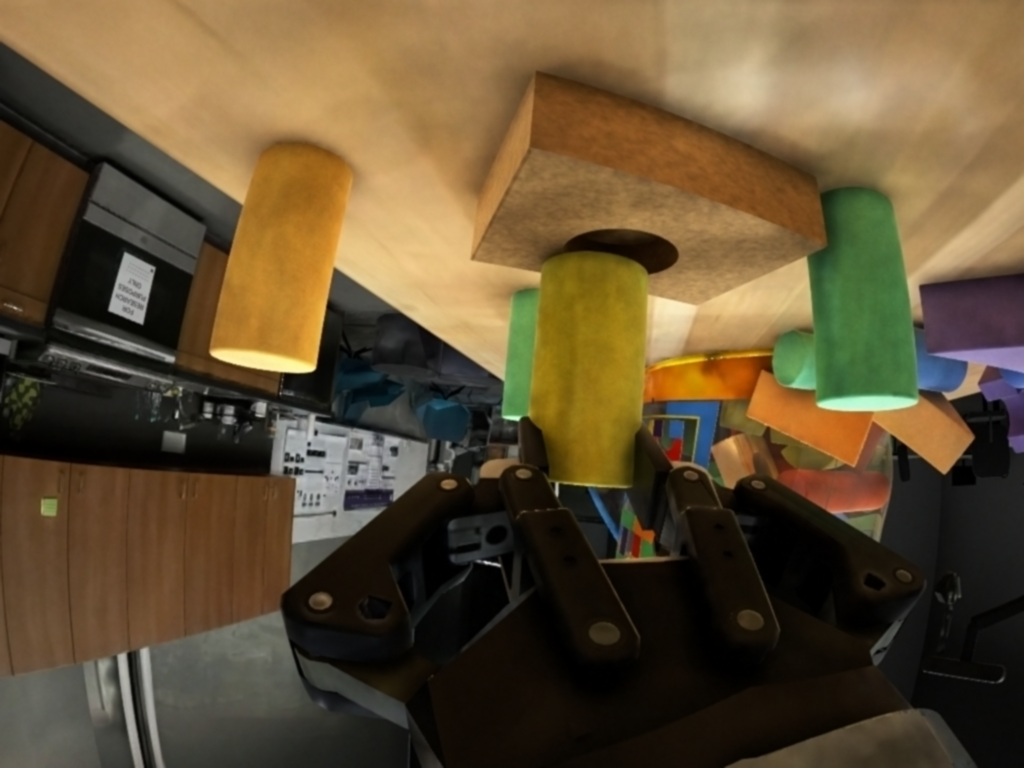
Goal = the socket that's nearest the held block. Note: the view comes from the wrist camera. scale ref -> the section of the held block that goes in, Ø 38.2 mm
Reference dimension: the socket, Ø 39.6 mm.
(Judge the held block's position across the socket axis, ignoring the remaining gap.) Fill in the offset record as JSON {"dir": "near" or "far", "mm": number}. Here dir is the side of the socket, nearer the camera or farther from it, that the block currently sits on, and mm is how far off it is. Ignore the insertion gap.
{"dir": "far", "mm": 9.8}

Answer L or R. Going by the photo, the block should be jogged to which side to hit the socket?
R

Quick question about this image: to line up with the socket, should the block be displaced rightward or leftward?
It should be displaced rightward.

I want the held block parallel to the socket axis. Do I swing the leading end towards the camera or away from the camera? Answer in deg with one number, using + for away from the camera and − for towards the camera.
1

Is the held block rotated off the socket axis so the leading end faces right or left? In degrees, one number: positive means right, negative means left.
1

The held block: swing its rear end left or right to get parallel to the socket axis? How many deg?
1 deg right
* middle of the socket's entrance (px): (620, 255)
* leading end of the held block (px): (595, 271)
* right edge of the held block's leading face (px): (648, 274)
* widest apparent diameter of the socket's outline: 116 px
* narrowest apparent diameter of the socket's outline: 47 px
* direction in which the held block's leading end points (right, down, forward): [0.10, -0.99, 0.13]
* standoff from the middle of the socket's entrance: 2.4 mm
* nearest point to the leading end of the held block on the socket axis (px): (620, 261)
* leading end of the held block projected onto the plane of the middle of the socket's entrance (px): (595, 265)
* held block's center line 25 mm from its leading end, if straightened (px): (592, 338)
